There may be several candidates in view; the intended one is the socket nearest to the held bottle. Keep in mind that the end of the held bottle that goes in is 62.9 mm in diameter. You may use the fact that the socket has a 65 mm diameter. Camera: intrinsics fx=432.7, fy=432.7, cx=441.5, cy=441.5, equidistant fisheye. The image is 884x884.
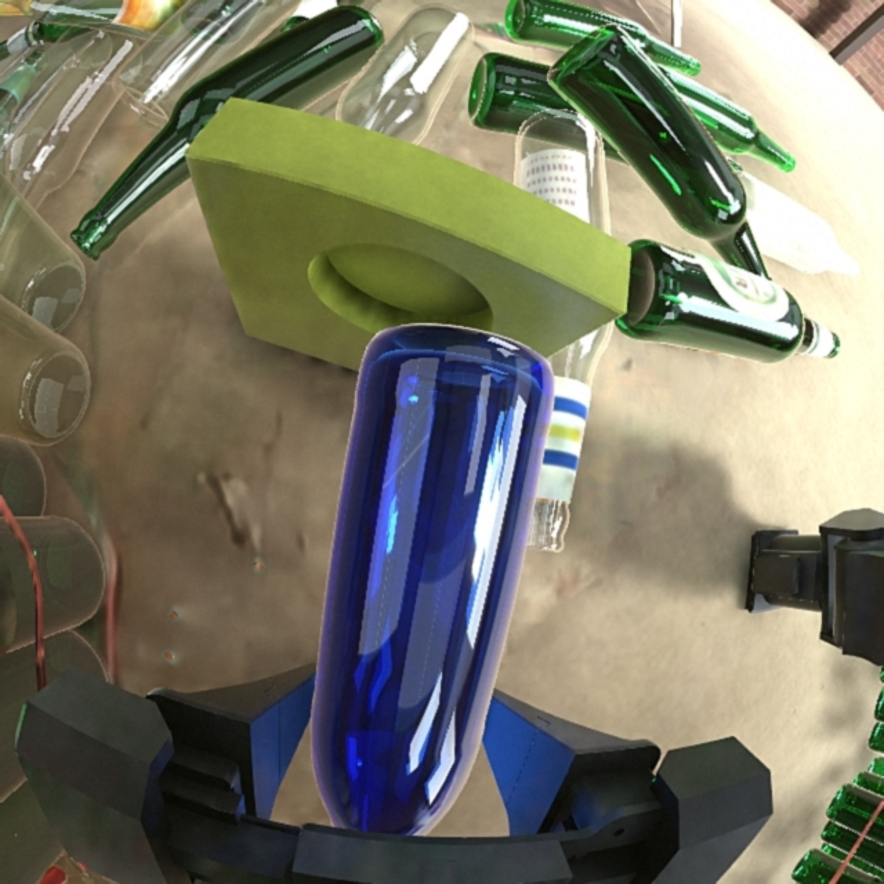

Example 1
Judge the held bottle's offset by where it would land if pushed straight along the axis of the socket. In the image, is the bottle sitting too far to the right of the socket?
Yes

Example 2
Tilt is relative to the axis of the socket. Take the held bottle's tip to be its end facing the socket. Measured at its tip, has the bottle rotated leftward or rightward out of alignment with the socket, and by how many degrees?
Leftward, 6.3°

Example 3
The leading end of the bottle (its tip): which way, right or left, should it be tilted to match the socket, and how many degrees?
Right, 6.3°

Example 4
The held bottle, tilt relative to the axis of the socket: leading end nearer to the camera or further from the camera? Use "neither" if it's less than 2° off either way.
nearer

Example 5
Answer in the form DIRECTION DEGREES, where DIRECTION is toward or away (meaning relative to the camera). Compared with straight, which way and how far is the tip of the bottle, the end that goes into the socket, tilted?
toward 9.6
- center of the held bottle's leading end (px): [463, 348]
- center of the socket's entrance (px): [398, 303]
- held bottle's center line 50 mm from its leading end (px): [436, 501]
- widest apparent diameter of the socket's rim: 193 px
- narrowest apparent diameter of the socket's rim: 90 px
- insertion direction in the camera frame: [0.26, -0.95, 0.19]
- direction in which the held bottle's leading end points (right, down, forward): [0.18, -0.98, 0.02]
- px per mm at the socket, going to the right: 3.0
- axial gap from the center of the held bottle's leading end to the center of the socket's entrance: 10 mm
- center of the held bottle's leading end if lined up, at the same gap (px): [389, 328]
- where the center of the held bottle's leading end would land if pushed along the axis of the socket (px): [470, 323]
